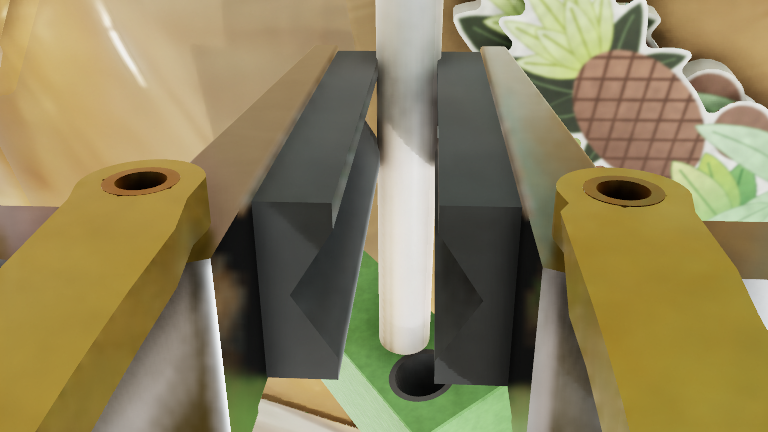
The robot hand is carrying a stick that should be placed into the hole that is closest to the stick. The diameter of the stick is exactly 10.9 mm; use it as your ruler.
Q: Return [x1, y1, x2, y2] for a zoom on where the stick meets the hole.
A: [260, 110, 570, 420]
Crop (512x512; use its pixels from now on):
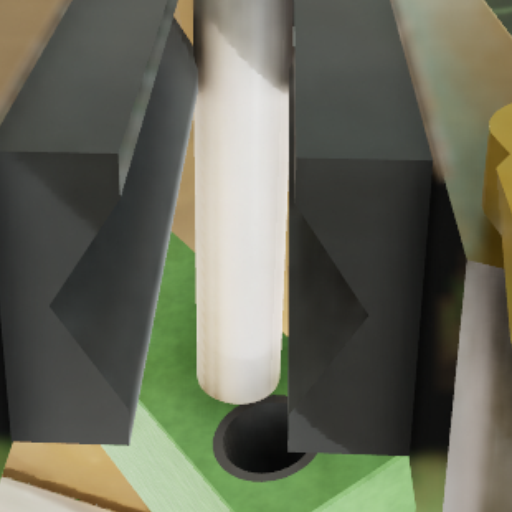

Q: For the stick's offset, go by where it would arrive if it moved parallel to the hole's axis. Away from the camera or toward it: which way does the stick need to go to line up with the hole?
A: toward

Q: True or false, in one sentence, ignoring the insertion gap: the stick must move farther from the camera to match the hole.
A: False, it must not move farther from the camera.

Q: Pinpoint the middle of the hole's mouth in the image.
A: (268, 436)

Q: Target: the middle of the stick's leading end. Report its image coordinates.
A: (238, 378)

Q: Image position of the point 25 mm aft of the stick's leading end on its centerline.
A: (240, 227)

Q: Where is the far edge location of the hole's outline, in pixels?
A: (259, 404)

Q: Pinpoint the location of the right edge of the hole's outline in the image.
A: (312, 424)

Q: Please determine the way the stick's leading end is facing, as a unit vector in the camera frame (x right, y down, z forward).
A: [0.00, 0.83, 0.56]

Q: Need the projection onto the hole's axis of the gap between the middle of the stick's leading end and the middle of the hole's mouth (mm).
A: 1.6

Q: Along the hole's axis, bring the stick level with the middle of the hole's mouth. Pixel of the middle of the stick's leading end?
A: (240, 386)

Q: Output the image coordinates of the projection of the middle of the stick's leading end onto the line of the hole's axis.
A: (265, 428)
